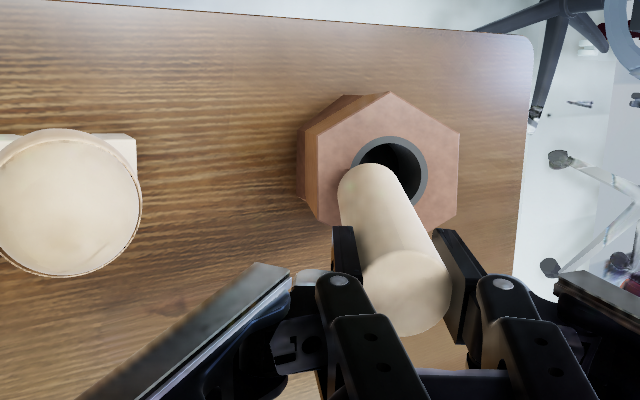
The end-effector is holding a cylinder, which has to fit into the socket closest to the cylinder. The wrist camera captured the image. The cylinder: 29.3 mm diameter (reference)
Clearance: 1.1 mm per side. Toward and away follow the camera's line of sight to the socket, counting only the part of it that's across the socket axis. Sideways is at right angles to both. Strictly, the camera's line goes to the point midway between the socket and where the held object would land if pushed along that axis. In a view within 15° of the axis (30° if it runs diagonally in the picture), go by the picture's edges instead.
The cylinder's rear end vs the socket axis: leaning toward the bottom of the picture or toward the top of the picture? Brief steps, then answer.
Leading end at (368, 192)
50 mm back along its center line: (384, 238)
If it were straight, that would be at (399, 214)
The difference has a component of 28.7 px toward the bottom of the picture
At about 2.72 px/mm, that's 28.7 / 2.72 = 10.6 mm
Its rear end leans asin(10.6 / 50) = 12° that way, so its leading end points toward the top of the picture
So: Down
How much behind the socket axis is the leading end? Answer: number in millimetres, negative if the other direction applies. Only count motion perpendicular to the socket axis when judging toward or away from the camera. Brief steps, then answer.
Leading end at (368, 192), socket at (388, 176)
Gap along the axis ≈ 4.3 mm
Pushed straight in, it lands at (366, 191)
Its miss has a component of 11.7 px toward the viewer
Scale that way ≈ 2.04 px/mm
Offset = 11.7 / 2.04 = 5.7 mm
So: -5.7
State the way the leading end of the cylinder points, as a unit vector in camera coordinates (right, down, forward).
[-0.02, -0.35, 0.94]
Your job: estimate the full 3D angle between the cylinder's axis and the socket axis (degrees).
12
